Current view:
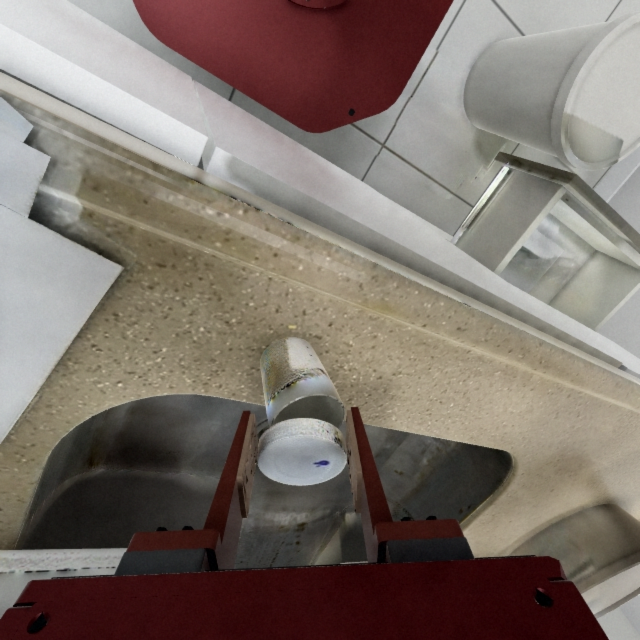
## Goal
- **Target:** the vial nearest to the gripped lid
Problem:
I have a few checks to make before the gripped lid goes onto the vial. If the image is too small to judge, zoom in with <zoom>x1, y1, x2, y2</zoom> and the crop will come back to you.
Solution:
<zoom>220, 310, 390, 480</zoom>
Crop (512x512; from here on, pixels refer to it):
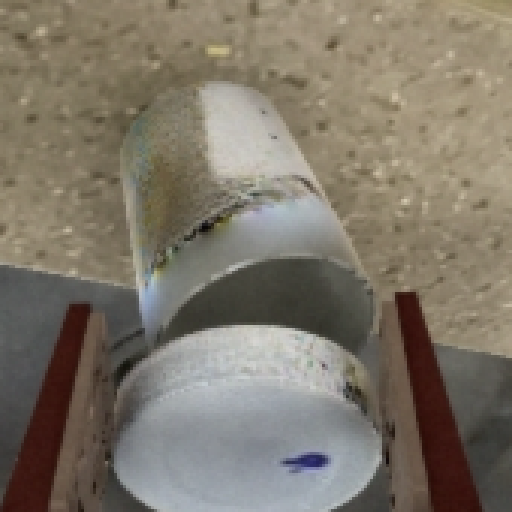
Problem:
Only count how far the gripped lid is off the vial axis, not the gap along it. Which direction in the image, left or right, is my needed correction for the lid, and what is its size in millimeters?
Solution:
Right, 6.4 mm
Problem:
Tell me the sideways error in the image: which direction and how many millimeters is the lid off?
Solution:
Left, 6.4 mm
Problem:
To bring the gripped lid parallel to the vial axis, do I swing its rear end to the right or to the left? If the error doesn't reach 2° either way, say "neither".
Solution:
Right
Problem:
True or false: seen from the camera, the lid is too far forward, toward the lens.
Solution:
False
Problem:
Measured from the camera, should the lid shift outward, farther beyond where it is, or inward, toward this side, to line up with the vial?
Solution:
Inward
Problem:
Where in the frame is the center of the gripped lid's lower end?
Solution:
(247, 405)
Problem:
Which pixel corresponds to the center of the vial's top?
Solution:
(267, 339)
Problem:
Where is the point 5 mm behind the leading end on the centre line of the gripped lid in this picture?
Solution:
(248, 433)
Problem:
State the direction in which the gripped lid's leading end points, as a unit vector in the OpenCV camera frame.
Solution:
[-0.04, -0.61, 0.79]
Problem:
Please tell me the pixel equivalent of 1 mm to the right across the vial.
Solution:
6.0
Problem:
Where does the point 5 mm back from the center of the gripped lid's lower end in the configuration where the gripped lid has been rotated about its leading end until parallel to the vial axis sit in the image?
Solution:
(255, 431)
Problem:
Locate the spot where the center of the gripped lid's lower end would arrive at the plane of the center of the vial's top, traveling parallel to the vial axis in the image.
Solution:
(237, 371)
